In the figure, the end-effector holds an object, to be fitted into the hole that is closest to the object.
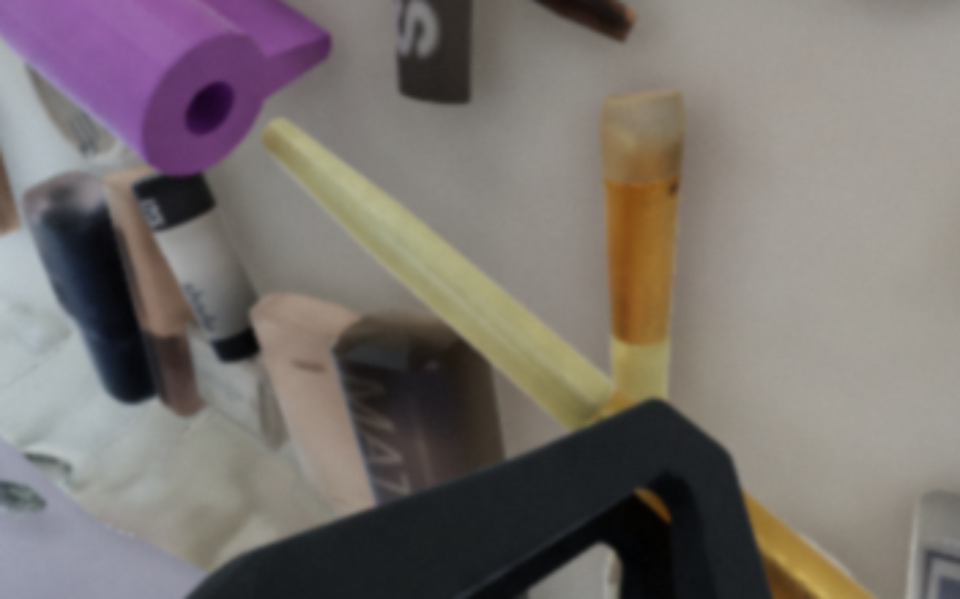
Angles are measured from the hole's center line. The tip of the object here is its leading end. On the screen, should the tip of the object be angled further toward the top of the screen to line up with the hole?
No
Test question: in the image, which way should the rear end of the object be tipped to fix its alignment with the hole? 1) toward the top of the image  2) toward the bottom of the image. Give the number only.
1
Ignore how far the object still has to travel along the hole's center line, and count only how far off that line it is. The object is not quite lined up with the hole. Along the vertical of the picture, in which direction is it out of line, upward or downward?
Upward
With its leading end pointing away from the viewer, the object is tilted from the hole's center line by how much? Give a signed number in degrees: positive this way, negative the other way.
3.2
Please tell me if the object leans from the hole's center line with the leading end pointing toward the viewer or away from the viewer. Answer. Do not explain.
Away
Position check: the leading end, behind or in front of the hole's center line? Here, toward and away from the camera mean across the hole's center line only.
Behind
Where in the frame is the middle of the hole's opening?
(210, 109)
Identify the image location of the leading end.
(271, 130)
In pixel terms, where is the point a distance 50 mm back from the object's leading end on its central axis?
(459, 288)
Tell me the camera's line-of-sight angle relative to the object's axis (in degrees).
56.3°
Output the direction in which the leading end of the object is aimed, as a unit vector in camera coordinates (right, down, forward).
[-0.73, -0.62, 0.28]
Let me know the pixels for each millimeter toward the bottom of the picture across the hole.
5.0
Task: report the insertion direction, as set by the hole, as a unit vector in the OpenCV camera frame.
[-0.77, -0.60, 0.23]
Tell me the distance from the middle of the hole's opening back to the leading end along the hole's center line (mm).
11.2 mm
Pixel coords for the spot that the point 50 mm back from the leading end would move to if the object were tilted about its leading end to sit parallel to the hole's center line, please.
(469, 280)
